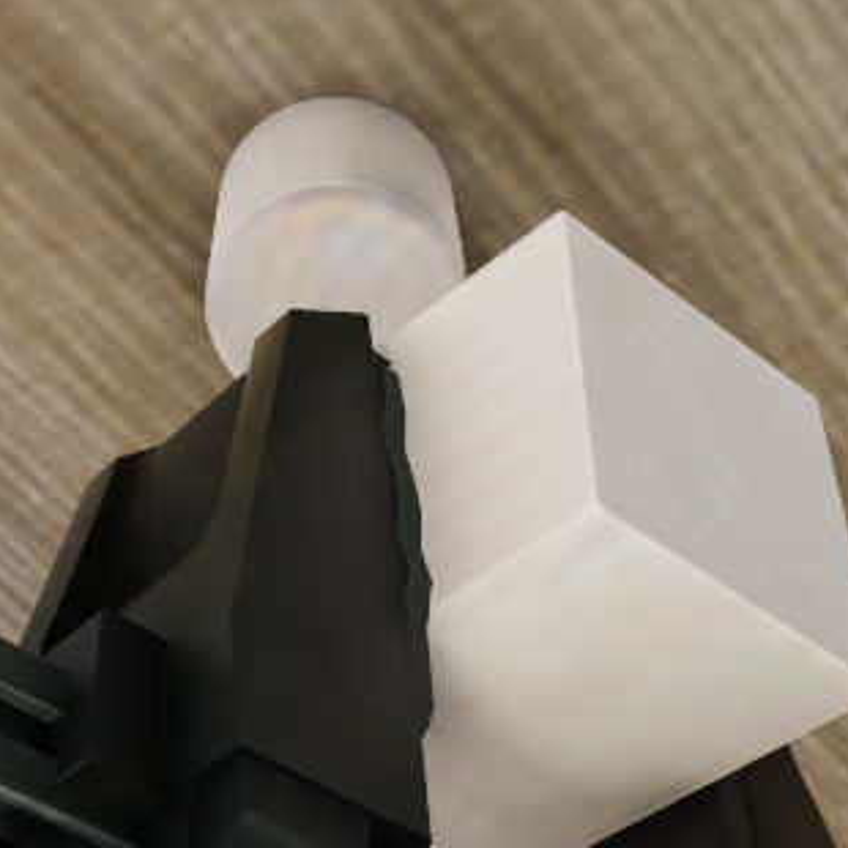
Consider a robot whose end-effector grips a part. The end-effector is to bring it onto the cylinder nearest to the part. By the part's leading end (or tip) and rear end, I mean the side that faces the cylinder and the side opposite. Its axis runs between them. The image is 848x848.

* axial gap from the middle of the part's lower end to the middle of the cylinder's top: 51.8 mm
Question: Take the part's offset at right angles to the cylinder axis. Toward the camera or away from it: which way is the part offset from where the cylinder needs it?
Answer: Toward
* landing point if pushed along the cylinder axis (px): (397, 260)
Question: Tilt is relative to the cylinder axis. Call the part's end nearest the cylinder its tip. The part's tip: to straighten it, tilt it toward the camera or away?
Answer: Away, by 20°.
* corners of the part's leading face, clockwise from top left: (48, 584), (570, 198), (819, 397), (303, 717)
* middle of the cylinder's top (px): (338, 307)
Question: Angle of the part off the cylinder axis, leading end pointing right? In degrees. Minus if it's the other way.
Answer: 3
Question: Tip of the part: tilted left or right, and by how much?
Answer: Right by 3°
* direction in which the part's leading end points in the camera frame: [-0.04, -0.71, 0.71]
